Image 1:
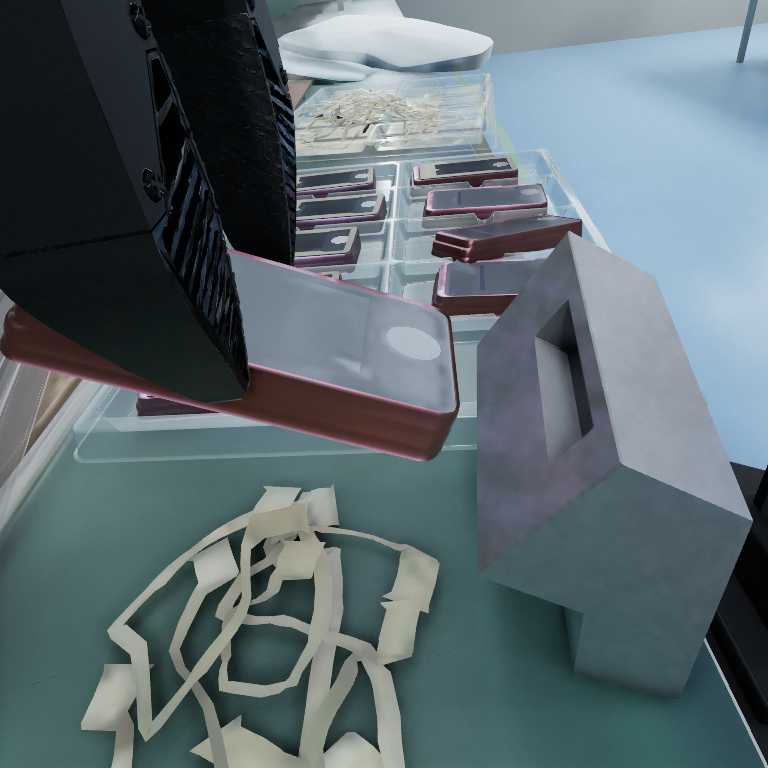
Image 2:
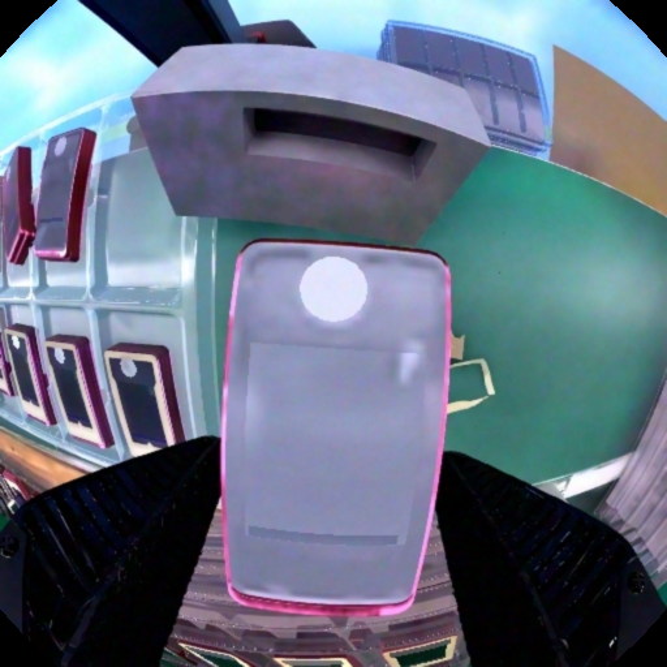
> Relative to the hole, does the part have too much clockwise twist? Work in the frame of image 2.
No.

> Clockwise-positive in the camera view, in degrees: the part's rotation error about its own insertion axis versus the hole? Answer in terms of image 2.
-9°

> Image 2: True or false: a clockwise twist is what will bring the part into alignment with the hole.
True

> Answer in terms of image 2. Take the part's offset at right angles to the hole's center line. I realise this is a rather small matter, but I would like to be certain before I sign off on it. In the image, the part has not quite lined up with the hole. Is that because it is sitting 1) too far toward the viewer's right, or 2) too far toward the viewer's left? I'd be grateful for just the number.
1

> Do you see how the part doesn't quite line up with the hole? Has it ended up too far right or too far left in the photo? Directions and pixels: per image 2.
It's ended up too far right.

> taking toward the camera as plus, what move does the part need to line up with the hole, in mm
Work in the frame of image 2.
+14 mm

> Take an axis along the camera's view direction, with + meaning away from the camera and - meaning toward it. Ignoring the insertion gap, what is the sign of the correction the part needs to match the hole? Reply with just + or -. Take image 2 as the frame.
-

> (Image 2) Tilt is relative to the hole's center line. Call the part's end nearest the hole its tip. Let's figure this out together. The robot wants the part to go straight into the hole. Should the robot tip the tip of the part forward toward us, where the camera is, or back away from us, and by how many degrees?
Back away from us, 10 degrees.

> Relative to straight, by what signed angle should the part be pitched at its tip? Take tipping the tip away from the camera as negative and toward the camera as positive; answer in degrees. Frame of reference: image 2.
-10°
